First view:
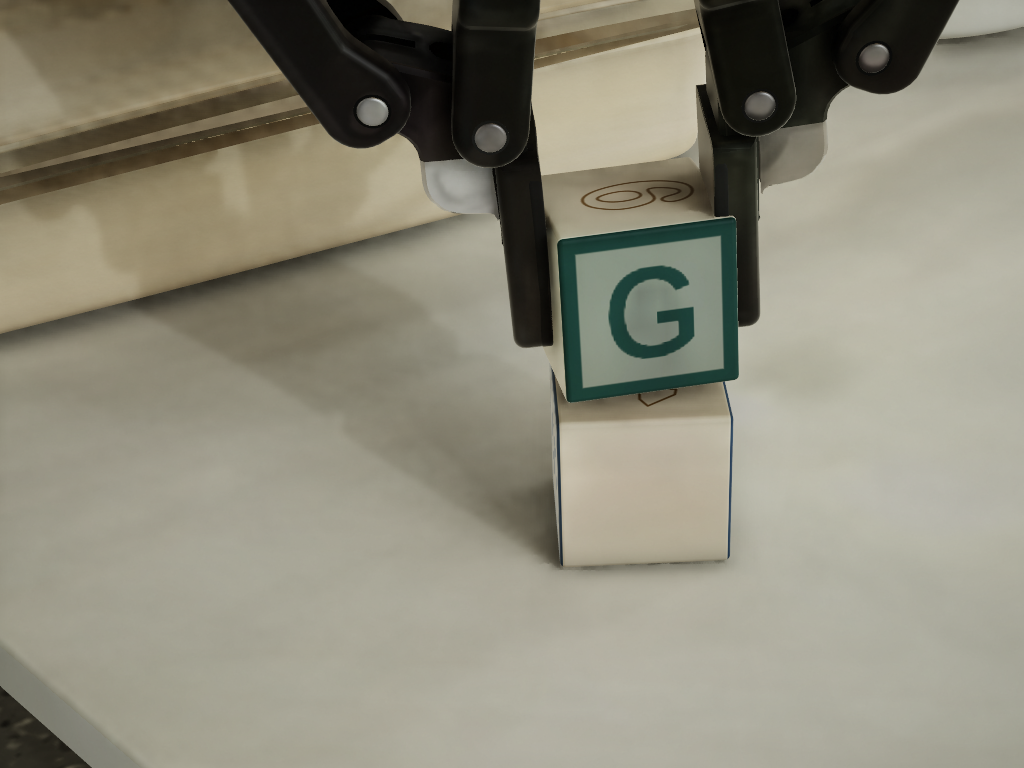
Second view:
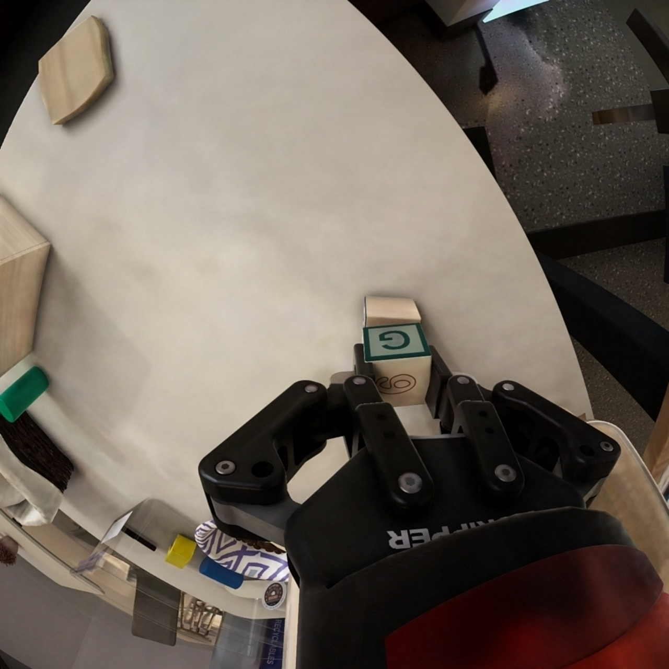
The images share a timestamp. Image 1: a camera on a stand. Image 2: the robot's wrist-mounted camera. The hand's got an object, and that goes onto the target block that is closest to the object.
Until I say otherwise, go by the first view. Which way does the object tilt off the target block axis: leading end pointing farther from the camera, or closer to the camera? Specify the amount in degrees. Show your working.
If it were straight, the object would be seen about 60° from end-on
It's seen about 64° from end-on
Its back end leans 64 - 60 = 4° farther from the camera, so its leading end points closer to the camera
Answer: 4° closer

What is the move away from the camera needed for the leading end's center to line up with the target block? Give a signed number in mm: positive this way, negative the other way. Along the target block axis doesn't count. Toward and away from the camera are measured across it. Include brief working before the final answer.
The first view: leading end at (634, 355), target block at (638, 375)
The second view: leading end at (392, 348), target block at (391, 342)
Let g be the gap along the axis, d the offset away from the first view's camera, and s the offset to the right in the first view
s ≈ -0.7 mm
In the first view it looks 3.5 mm out along the axis: 0.86 g + 0.51 d = 3.5
In the second view it looks 3.1 mm out along the axis: 0.48 g + 0.83 d - 0.29 s = 3.1
Solving: g = 3.0 mm, d = 1.7 mm
Answer: -1.7

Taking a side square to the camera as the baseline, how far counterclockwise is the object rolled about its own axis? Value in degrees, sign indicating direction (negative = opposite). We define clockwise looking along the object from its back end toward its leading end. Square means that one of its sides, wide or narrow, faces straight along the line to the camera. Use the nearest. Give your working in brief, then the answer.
Across its leading end, its midline runs from (549, 367) to (717, 344)
Square to the camera, that would run from (548, 359) to (720, 352)
So it's rolled about 12° counterclockwise
Answer: 12

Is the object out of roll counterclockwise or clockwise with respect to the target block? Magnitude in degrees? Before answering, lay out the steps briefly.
Across its leading end, its midline runs from (549, 367) to (717, 344)
Matched to the target block, that would run from (548, 361) to (720, 349)
So it's rolled about 8° counterclockwise
Answer: 8° counterclockwise

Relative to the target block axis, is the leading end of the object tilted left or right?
Right

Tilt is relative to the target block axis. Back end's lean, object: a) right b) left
b

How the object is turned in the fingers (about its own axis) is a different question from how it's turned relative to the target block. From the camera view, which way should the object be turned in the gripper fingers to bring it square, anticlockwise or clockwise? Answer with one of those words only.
clockwise
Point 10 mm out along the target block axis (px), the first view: (638, 325)
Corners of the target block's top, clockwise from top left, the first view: (547, 336), (715, 329), (735, 417), (555, 425)
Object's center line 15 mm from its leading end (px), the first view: (630, 277)
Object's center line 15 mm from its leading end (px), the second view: (395, 365)
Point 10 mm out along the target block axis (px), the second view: (392, 351)
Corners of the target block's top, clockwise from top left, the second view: (365, 315), (422, 318), (414, 367), (361, 365)
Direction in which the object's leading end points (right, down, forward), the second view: [0.03, -0.52, 0.86]
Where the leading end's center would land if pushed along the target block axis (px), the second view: (391, 345)
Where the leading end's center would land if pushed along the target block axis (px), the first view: (634, 370)

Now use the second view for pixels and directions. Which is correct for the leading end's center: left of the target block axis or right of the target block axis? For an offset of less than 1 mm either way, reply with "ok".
ok
